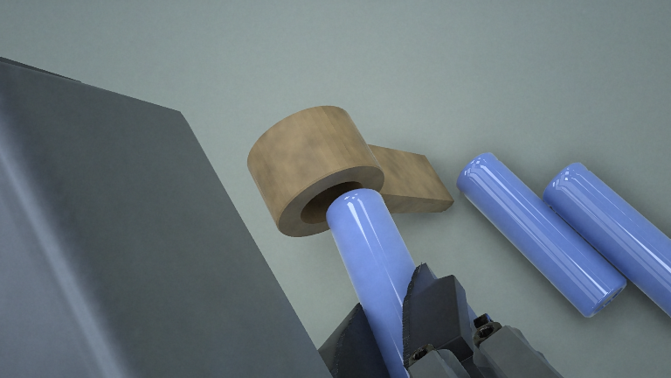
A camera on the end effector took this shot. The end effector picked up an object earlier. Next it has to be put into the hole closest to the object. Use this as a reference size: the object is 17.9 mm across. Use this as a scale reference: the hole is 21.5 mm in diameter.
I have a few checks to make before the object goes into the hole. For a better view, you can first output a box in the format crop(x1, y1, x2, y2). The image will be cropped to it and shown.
crop(190, 90, 460, 360)
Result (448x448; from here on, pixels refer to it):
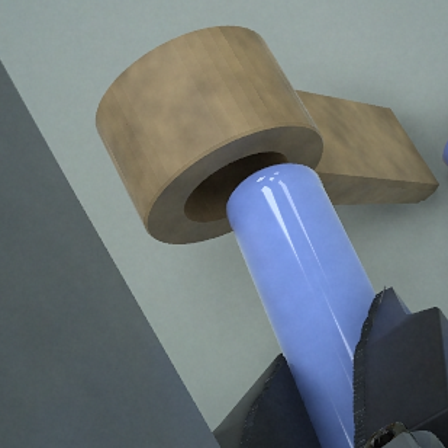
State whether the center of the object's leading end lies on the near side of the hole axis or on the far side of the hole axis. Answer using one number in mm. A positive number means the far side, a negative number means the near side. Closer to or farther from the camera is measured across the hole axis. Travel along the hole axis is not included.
-2.7
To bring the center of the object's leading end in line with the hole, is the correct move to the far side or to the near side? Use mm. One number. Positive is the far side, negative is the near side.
2.7
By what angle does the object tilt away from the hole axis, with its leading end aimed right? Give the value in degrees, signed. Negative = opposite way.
4
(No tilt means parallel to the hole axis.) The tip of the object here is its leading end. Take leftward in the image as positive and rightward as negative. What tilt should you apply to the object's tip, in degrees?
4°
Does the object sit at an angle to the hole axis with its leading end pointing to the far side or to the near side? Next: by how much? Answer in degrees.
far side, 14°
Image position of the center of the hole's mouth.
[236, 187]
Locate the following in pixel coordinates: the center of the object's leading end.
[271, 194]
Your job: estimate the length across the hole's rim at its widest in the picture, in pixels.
117 px
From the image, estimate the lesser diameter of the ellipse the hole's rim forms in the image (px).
48 px
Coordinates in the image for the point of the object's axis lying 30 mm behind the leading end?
[332, 329]
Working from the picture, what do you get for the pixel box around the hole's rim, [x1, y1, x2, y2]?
[184, 151, 288, 222]
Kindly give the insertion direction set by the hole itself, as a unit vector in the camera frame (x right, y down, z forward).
[-0.44, -0.79, 0.43]
